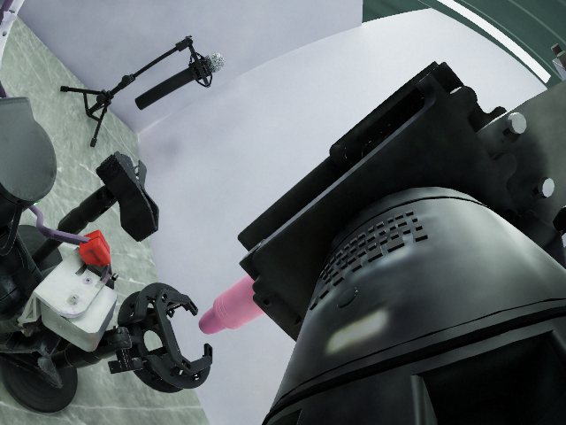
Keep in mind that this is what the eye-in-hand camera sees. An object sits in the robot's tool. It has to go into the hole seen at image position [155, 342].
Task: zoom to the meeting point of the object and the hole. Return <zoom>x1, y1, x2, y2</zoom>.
<zoom>130, 230, 300, 400</zoom>
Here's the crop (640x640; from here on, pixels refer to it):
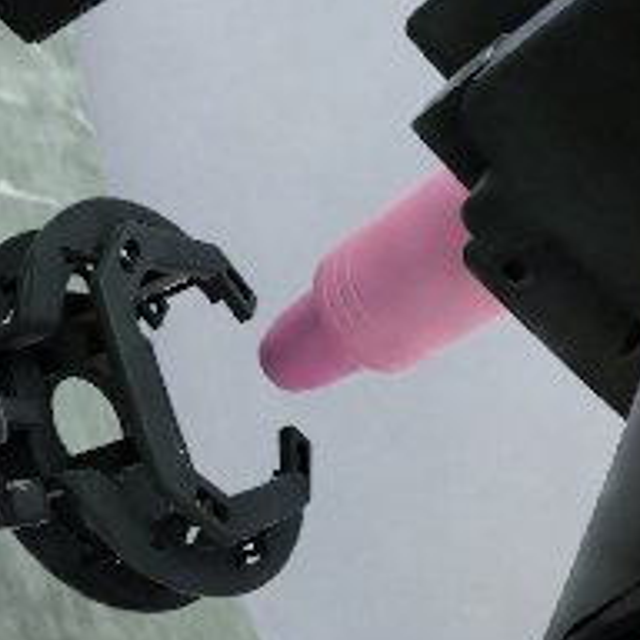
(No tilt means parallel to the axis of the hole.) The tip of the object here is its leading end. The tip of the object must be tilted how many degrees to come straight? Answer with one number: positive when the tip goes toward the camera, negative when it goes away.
+21°
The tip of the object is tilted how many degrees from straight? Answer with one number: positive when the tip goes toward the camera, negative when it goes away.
-21°
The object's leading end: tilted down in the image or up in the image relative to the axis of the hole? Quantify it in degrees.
6° down
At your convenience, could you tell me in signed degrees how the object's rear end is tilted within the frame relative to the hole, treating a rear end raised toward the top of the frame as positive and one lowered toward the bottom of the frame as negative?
+6°
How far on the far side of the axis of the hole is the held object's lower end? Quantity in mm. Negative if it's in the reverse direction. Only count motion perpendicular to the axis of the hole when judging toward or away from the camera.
8.6
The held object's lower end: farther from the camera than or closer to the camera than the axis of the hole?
farther
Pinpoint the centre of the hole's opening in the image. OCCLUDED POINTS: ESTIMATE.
[97, 421]
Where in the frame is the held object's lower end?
[283, 362]
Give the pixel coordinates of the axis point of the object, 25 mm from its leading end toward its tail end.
[342, 326]
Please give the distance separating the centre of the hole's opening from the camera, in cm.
27.1 cm
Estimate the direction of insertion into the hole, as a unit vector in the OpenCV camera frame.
[-0.89, 0.46, 0.04]
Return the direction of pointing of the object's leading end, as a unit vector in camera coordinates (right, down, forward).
[-0.72, 0.60, 0.35]
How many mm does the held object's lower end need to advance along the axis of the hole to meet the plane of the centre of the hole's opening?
57.4 mm
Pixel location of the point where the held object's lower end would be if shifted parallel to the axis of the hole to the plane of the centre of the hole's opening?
[119, 422]
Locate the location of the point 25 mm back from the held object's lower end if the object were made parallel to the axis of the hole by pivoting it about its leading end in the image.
[367, 328]
